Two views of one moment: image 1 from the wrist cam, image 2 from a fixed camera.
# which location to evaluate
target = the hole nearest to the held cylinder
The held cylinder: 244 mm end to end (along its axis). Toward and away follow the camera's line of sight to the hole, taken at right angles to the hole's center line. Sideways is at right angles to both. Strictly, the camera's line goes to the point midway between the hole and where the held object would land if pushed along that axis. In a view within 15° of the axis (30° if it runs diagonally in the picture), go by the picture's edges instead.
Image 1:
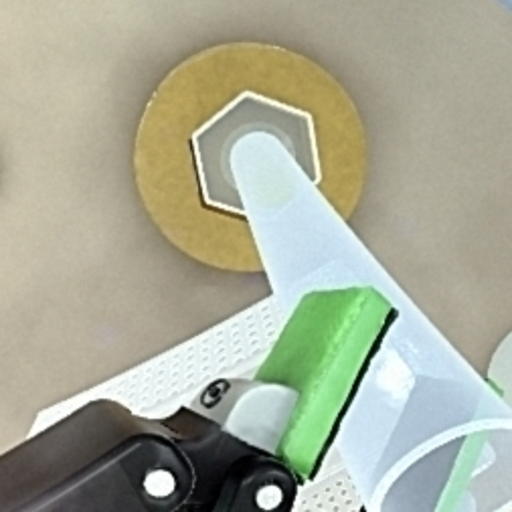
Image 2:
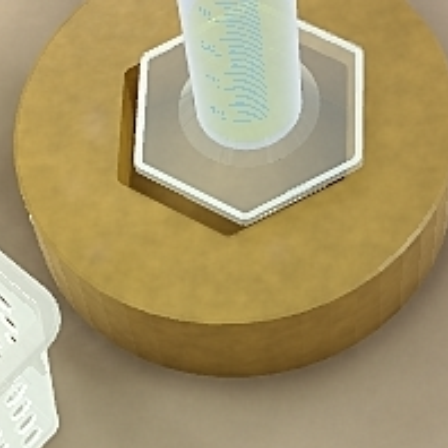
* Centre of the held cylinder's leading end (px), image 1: (257, 157)
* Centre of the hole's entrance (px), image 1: (253, 164)
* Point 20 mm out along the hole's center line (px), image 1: (257, 173)
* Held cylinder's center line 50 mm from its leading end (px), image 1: (270, 183)
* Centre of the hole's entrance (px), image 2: (232, 122)
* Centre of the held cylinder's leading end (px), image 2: (249, 113)
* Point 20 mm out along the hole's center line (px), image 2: (228, 84)
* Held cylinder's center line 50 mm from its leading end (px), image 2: (238, 11)
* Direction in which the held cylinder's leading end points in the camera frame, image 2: [0.14, 0.36, 0.92]
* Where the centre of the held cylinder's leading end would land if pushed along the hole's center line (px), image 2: (250, 121)
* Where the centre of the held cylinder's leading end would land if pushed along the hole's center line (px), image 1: (256, 155)
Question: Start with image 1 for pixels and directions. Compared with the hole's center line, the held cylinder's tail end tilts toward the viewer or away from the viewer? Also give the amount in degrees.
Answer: Away, 1°
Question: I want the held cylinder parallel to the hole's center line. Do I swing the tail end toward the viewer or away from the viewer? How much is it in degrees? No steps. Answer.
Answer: Toward, 1°
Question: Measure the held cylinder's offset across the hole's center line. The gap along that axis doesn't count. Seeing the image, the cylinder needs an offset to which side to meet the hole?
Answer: The left
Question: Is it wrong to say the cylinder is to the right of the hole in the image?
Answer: No
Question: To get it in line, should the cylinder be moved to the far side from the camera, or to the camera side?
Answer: To the far side from the camera, 4.0 mm.
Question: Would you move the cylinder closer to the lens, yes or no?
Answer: No
